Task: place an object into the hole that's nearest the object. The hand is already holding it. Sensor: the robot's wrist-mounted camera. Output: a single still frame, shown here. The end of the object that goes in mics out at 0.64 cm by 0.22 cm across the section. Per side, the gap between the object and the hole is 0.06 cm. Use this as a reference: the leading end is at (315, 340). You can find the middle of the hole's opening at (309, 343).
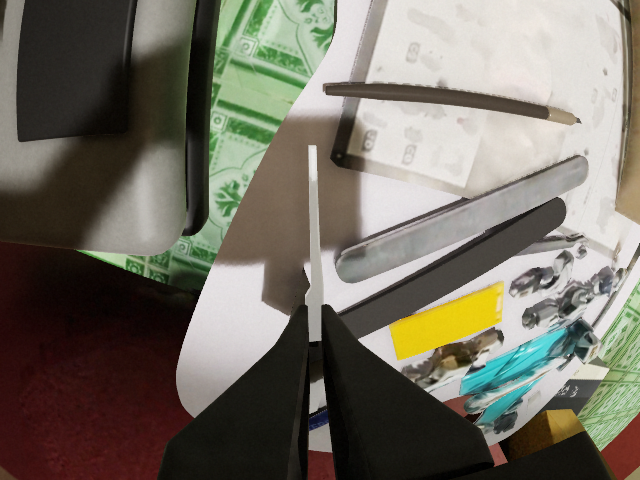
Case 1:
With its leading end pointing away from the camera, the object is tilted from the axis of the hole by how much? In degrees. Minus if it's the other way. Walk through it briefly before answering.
If it were straight, the object would be seen about 49° from end-on
It's seen about 45° from end-on
Its back end leans 49 - 45 = 4° nearer to the camera, so its leading end points further from the camera
=> 4

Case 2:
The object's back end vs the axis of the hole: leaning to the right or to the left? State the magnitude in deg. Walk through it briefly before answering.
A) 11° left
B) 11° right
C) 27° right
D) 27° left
Leading end at (315, 340)
50 mm back along its center line: (310, 216)
If it were straight, that would be at (343, 215)
The difference has a component of 31.1 px to the left
At about 3.34 px/mm, that's 31.1 / 3.34 = 9.3 mm
Its back end leans asin(9.3 / 50) = 11° that way, so its leading end points to the right
=> A

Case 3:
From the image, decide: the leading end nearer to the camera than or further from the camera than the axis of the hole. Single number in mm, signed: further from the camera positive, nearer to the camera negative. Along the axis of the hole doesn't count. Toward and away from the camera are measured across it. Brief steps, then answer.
Leading end at (315, 340), hole at (309, 343)
Gap along the axis ≈ 2.6 mm
Pushed straight in, it lands at (314, 345)
Its miss has a component of 0.6 px nearer to the camera
Scale that way ≈ 1.71 px/mm
Offset = 0.6 / 1.71 = 0.4 mm
=> -0.4

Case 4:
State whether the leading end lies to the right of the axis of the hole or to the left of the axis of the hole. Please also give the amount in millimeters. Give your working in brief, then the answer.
Leading end at (315, 340), hole at (309, 343)
Gap along the axis ≈ 2.6 mm
Pushed straight in, it lands at (314, 345)
Its miss has a component of 5.3 px to the right
Scale that way ≈ 2.61 px/mm
Offset = 5.3 / 2.61 = 2.0 mm
=> Right, 2.0 mm

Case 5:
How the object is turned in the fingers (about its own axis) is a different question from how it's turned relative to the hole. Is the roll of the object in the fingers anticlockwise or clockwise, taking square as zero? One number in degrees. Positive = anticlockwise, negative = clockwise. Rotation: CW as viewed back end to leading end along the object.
5
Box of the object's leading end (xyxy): [306, 337, 323, 342]
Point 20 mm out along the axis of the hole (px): (318, 301)
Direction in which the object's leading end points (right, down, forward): [0.02, 0.89, 0.45]
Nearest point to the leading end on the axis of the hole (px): (310, 338)
